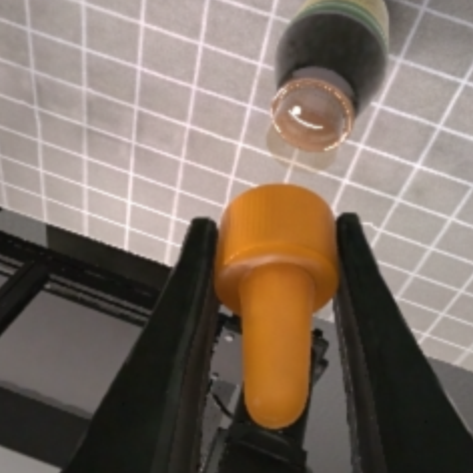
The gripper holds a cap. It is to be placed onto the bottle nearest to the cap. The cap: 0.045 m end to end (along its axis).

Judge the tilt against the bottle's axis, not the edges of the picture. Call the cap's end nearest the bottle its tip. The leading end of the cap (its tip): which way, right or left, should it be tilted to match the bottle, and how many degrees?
Right, 14°
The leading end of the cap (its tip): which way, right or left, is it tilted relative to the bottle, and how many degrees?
Left, 14°
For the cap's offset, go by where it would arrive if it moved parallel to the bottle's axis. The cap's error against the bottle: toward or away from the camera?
Away
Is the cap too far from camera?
Yes
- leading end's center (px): [278, 226]
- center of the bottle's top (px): [309, 121]
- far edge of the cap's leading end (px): [265, 264]
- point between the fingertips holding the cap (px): [277, 233]
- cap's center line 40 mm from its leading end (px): [276, 393]
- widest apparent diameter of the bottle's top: 71 px
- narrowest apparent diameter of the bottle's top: 60 px
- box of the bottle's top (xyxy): [275, 89, 345, 150]
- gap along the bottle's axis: 43.8 mm
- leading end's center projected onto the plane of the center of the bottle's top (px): [307, 138]
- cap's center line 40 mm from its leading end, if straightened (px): [223, 389]
